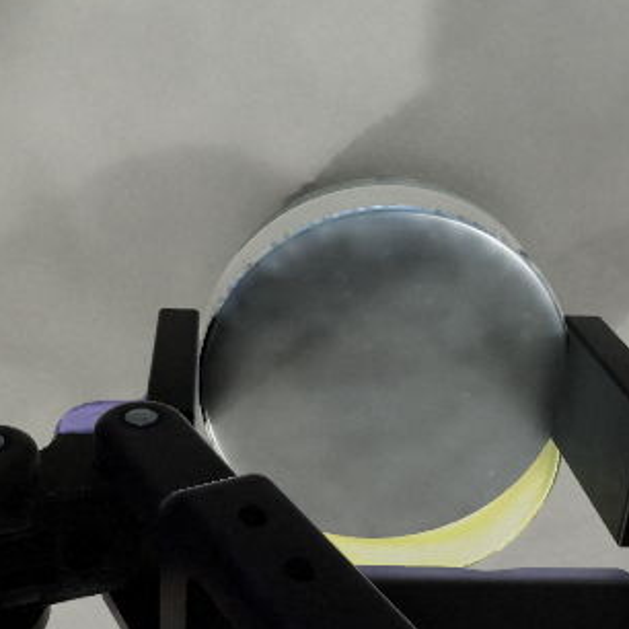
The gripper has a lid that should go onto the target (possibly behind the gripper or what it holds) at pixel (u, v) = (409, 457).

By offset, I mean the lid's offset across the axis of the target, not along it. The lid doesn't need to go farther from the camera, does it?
Yes, it does.

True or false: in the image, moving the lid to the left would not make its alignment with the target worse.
False

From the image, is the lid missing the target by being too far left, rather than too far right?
Yes

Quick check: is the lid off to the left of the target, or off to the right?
It's off to the left.
